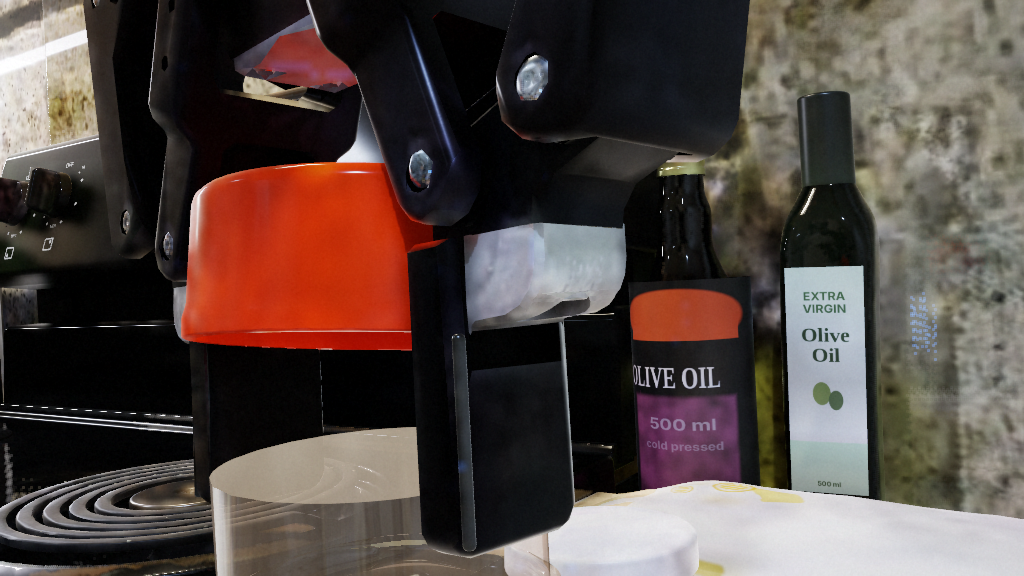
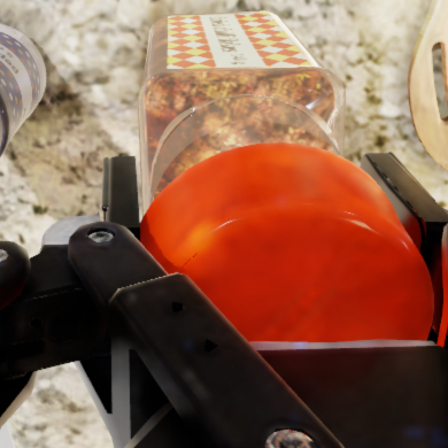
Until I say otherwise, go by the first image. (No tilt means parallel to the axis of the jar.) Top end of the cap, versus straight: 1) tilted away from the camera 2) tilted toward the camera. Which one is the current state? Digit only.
1

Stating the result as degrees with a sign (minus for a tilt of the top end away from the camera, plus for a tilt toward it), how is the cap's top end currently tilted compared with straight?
-7°

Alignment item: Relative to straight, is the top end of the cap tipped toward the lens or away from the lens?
The top end is tipped 7° away from the lens.

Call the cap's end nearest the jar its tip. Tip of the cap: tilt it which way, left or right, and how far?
4° to the right

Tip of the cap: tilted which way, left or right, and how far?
4° to the left

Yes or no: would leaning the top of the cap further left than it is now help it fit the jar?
yes
